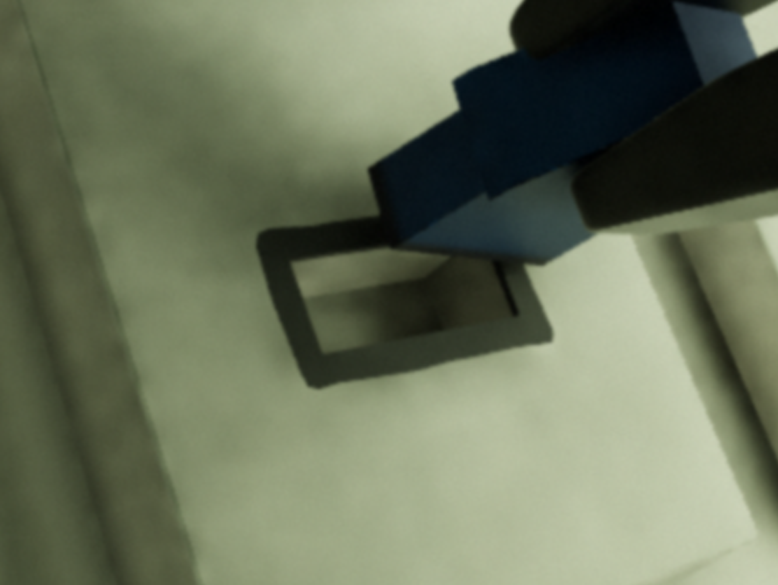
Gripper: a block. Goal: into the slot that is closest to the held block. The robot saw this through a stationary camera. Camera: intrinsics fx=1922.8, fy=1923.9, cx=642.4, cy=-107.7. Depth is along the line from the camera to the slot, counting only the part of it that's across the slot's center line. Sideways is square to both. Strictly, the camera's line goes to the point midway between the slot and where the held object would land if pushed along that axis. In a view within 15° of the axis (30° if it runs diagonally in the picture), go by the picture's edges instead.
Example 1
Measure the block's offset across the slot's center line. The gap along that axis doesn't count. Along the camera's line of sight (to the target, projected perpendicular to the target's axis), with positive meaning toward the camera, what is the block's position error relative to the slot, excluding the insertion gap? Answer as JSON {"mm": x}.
{"mm": -5.2}
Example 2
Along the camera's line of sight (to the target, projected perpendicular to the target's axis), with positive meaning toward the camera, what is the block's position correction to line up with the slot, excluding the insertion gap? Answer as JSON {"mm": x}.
{"mm": 5.2}
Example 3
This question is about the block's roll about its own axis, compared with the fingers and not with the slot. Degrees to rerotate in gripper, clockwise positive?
-5°
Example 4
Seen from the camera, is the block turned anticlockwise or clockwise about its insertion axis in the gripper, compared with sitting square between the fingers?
Clockwise
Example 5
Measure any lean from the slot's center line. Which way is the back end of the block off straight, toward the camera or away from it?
Away from the camera, by 11°.
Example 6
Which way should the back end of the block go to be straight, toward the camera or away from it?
Toward the camera, by 11°.
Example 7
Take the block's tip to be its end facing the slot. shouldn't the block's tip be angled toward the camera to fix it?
no
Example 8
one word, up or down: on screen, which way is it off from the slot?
up
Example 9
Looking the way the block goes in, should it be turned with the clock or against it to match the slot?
Against it
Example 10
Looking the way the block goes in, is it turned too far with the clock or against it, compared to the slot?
With it
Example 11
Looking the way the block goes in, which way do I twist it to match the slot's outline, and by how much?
Counterclockwise, 6°
